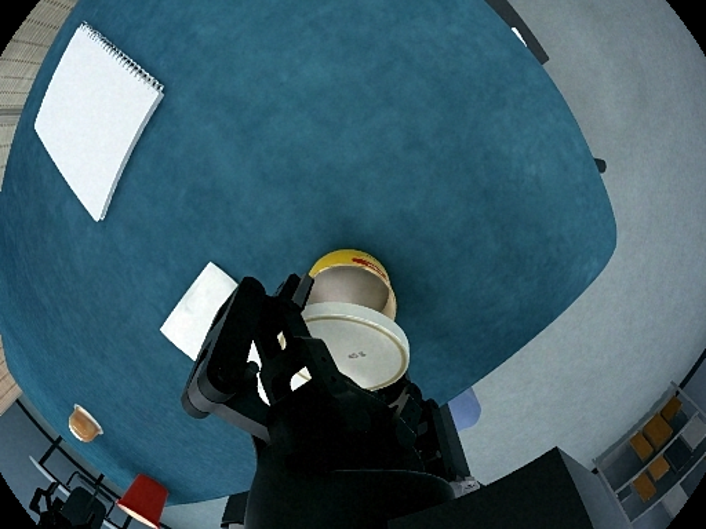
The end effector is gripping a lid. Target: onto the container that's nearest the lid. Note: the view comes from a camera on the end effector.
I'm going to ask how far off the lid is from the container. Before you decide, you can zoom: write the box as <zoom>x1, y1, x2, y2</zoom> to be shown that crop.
<zoom>250, 220, 500, 470</zoom>
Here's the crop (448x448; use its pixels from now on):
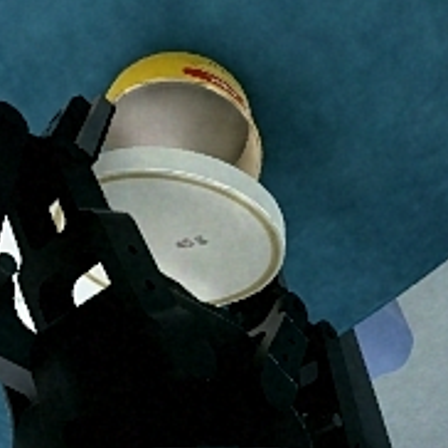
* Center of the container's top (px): (173, 161)
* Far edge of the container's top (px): (167, 234)
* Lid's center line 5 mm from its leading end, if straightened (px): (167, 239)
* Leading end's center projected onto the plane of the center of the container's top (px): (172, 164)
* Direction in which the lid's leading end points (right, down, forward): [0.11, -0.58, 0.80]

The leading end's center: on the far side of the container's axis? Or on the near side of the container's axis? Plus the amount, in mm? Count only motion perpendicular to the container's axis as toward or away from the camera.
1 mm to the far side

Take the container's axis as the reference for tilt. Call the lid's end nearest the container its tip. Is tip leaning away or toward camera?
toward

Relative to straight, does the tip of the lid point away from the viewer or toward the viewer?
toward
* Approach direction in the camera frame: [0.02, -0.33, 0.95]
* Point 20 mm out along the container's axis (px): (171, 187)
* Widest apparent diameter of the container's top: 177 px
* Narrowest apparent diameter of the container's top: 156 px
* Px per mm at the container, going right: 2.5

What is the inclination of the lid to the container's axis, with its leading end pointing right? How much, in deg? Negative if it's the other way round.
4
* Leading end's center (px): (167, 229)
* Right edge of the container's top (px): (262, 167)
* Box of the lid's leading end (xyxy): [56, 146, 284, 288]
